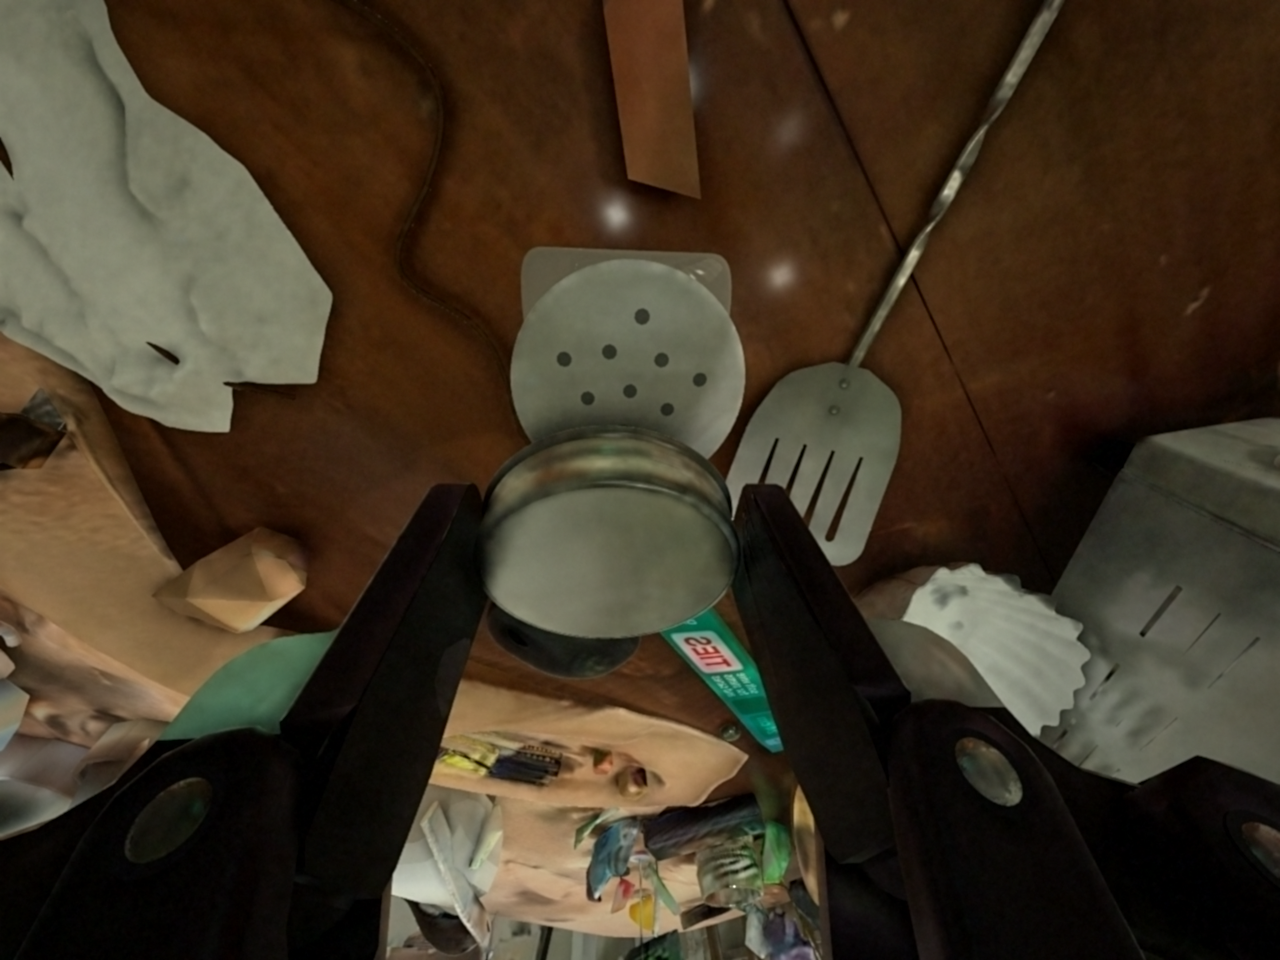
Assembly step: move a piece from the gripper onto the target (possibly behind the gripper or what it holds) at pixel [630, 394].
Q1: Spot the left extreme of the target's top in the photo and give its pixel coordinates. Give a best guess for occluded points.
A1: x=510, y=395

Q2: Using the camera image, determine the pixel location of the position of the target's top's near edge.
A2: x=629, y=258

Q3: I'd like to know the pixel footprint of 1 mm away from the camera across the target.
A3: 5.9

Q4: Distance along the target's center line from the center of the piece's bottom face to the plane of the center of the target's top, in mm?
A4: 5.4 mm

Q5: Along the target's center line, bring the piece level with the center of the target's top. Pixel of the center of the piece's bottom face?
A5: x=610, y=509

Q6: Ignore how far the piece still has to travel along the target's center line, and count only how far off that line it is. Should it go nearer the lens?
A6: Yes

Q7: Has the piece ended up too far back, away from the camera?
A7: Yes

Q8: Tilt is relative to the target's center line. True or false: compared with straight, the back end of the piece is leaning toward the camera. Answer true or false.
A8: false

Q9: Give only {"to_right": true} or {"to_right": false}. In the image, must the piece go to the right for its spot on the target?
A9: {"to_right": true}

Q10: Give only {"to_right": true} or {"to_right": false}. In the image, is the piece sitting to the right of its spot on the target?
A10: {"to_right": false}

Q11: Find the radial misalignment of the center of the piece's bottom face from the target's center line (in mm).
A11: 23.4
